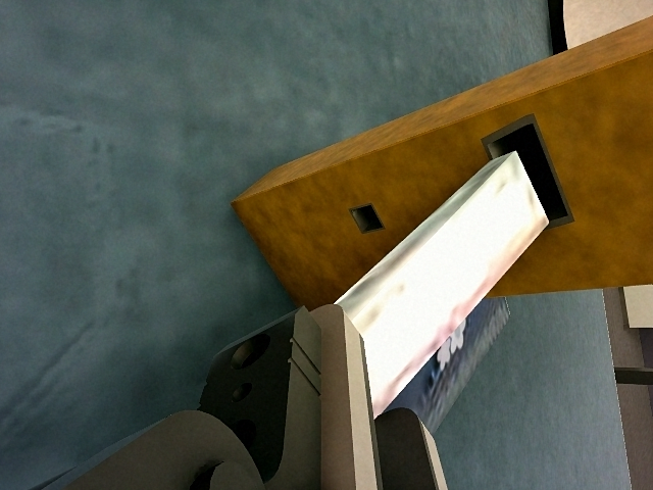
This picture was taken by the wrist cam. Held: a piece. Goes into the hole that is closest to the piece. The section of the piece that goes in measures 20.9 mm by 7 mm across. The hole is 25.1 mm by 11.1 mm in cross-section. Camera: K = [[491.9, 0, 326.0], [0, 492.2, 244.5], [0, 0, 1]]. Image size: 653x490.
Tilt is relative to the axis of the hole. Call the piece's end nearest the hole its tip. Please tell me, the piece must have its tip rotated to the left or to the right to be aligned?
To the left.
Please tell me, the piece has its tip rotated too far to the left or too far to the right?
Too far to the right.
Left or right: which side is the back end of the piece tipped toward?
Left
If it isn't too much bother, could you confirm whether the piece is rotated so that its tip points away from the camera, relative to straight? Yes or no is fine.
No
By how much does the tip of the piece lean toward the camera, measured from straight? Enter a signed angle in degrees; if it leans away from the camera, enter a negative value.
18°
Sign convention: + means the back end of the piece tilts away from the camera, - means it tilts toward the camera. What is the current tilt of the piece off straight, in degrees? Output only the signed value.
+18
